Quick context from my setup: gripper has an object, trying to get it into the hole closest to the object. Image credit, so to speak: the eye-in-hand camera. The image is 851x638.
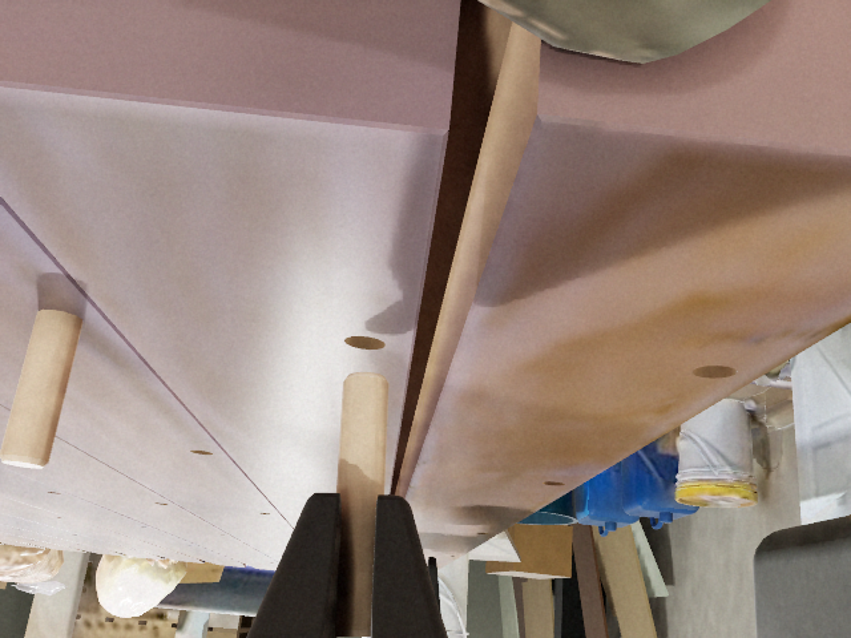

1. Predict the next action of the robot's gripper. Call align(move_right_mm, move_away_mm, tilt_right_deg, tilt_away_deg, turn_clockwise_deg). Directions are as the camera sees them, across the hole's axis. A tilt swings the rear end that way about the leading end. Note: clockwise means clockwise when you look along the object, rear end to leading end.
align(-0.7, 2.9, -4, 1, 0)
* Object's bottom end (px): x=366, y=377
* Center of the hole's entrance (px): x=364, y=343
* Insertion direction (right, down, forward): [0.09, -0.94, 0.34]
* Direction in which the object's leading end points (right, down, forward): [0.02, -0.93, 0.36]
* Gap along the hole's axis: 5.4 mm
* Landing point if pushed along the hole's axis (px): x=371, y=336
